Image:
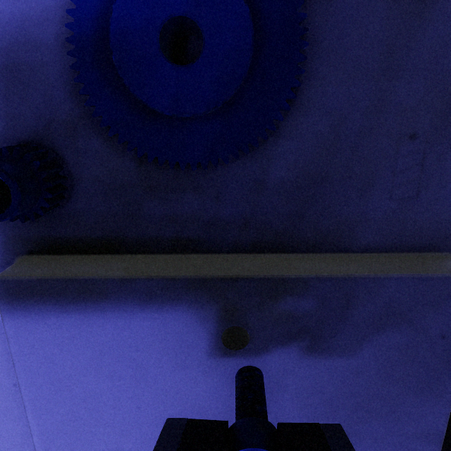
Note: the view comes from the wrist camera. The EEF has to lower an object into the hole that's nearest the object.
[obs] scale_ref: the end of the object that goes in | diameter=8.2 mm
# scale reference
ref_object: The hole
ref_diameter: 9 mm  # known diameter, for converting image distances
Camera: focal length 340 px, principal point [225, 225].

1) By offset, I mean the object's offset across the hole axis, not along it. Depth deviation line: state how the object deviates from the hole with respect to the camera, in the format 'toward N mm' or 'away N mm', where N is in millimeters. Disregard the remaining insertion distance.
away 4.6 mm

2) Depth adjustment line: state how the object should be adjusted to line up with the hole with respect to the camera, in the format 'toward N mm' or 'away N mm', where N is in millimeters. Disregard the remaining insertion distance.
toward 4.6 mm

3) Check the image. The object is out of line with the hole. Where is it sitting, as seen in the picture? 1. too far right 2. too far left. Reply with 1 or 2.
1

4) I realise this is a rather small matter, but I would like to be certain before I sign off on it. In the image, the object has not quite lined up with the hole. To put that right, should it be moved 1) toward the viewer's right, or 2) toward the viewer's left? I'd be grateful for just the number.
2

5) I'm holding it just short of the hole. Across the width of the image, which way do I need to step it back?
To the left.
